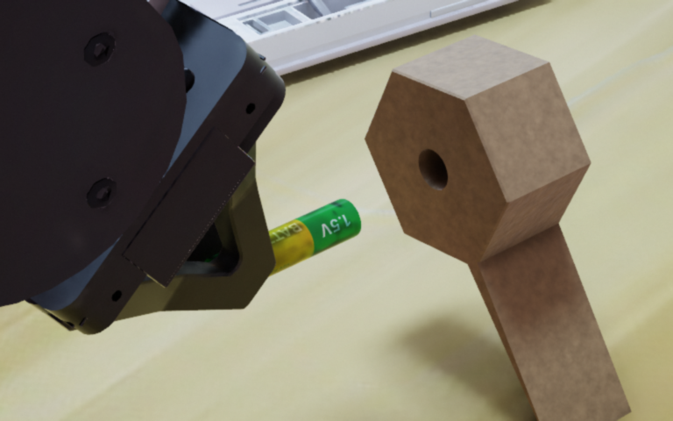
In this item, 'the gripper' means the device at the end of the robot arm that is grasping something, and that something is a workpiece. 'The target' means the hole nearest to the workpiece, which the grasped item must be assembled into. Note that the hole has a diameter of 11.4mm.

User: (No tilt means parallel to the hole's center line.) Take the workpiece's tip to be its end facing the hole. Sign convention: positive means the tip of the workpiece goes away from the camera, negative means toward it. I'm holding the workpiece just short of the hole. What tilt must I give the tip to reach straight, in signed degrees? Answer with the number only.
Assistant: -2
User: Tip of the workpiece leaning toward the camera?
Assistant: No
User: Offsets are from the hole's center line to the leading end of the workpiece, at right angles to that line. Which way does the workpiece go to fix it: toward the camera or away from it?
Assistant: Toward the camera, 1.9 mm.
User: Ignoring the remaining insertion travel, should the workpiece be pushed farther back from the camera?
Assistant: No.
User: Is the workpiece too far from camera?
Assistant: Yes
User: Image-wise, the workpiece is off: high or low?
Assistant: Low
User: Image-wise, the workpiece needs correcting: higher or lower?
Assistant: Higher
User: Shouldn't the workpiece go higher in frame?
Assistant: Yes
